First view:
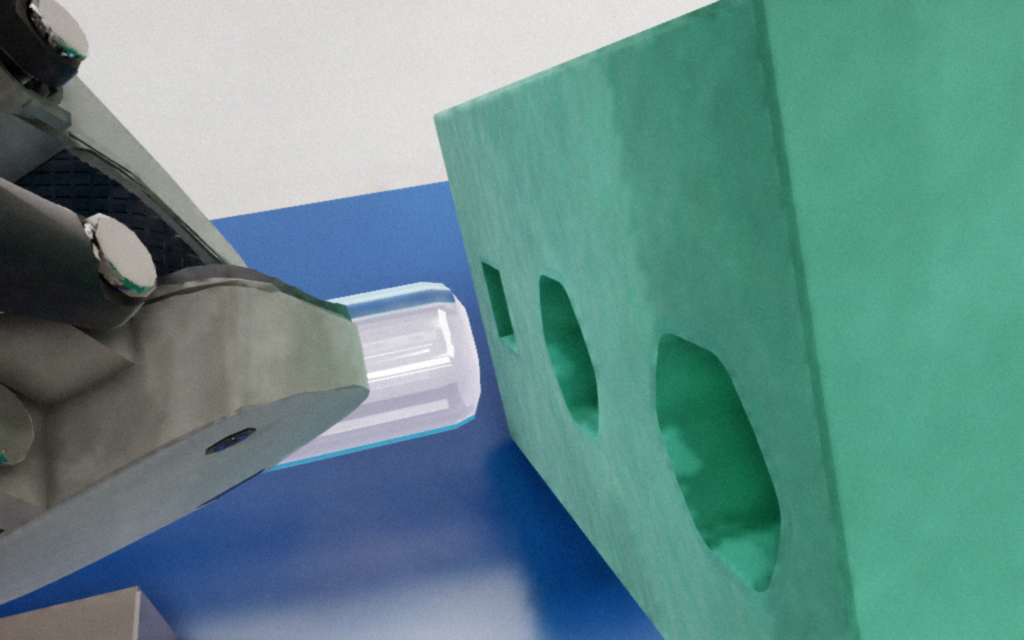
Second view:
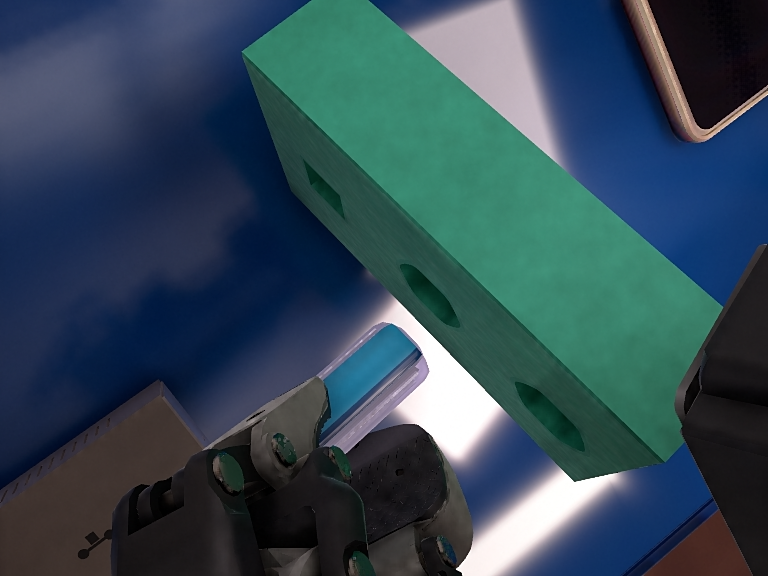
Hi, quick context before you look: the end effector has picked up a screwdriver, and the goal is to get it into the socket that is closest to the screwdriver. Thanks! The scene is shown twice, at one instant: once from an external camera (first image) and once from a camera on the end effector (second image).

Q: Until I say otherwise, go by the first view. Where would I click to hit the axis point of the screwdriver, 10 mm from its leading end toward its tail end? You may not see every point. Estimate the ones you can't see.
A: [405, 361]

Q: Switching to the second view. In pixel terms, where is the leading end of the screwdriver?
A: [410, 342]

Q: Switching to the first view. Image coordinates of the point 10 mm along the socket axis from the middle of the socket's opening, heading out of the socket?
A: [511, 371]

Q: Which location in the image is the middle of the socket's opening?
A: [567, 355]

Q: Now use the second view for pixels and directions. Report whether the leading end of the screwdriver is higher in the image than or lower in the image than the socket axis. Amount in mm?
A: 7 mm lower

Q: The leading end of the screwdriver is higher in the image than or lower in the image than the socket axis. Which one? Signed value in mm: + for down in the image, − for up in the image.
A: 7

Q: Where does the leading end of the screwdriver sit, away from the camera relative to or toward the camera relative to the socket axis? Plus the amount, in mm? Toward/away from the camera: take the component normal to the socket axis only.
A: 10 mm toward

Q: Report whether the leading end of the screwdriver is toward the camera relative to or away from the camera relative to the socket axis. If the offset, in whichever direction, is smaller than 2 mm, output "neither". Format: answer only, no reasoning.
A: toward

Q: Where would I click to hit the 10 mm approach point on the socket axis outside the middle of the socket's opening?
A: [407, 315]

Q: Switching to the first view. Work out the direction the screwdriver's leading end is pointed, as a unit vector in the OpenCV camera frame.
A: [0.96, -0.20, 0.21]

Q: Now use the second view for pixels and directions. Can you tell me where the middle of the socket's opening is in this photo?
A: [429, 295]

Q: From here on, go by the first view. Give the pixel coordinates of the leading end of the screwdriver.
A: [470, 347]

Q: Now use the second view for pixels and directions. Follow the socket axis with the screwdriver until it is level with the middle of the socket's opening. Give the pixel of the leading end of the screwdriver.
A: [449, 307]

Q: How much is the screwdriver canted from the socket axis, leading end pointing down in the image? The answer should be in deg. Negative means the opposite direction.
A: 0.2

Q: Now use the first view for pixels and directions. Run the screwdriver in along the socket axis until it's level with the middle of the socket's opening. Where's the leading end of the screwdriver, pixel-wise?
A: [573, 318]

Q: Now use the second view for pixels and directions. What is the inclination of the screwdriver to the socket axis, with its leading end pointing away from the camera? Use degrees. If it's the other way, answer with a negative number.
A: 4.3

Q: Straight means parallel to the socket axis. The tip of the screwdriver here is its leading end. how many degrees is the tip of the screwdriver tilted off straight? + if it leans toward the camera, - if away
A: -4.3°
